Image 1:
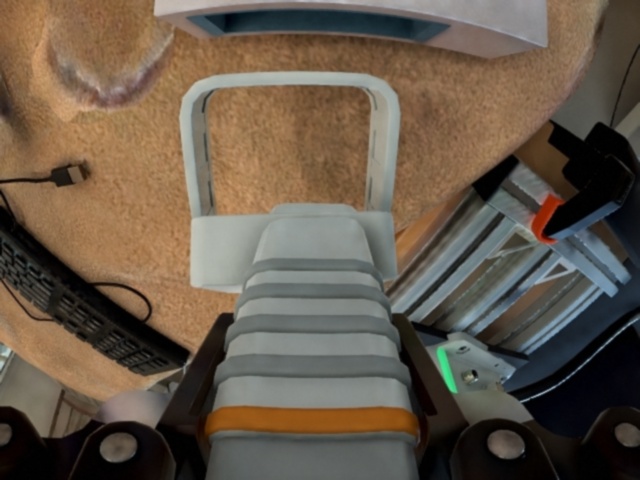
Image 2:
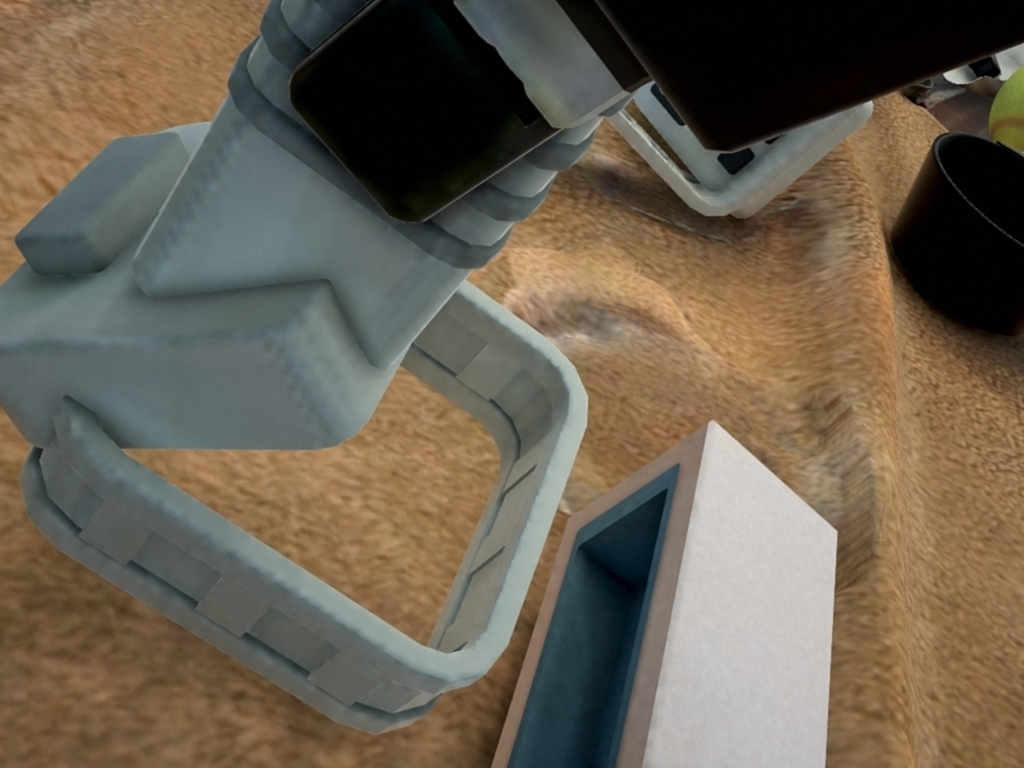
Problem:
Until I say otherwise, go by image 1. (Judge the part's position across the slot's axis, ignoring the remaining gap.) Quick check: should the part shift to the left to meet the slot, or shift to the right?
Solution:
It should shift to the right.
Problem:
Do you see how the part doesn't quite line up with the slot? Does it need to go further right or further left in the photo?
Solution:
It needs to go further right.
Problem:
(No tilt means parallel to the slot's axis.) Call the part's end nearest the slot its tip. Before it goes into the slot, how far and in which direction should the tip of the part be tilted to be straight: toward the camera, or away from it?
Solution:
6° away from the camera
